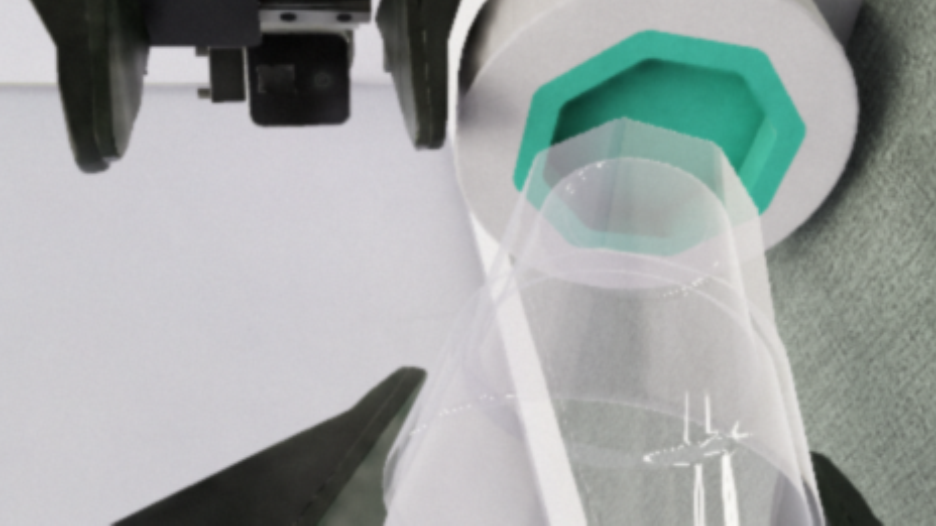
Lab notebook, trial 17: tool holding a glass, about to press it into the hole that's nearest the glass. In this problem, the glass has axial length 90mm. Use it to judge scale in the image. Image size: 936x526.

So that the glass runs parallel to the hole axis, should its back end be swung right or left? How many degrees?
right, 12 degrees

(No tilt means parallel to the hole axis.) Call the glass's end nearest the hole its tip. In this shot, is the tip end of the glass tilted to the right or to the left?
It's tilted to the right.

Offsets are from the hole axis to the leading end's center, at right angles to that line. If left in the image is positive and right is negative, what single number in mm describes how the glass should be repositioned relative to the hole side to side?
-10.3 mm

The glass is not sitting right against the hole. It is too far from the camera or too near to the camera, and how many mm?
Too near to the camera, by 4.4 mm.

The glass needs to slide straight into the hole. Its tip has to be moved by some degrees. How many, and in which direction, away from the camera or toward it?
5 degrees, toward the camera.

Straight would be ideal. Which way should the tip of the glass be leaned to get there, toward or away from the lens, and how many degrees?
Toward the lens, 5°
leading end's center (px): (636, 215)
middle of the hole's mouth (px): (659, 156)
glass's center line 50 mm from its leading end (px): (619, 360)
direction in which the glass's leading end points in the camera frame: [0.10, -0.61, 0.79]

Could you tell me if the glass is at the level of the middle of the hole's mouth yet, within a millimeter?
no
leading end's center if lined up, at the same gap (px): (675, 218)
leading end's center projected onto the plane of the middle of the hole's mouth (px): (624, 153)
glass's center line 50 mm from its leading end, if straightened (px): (666, 367)
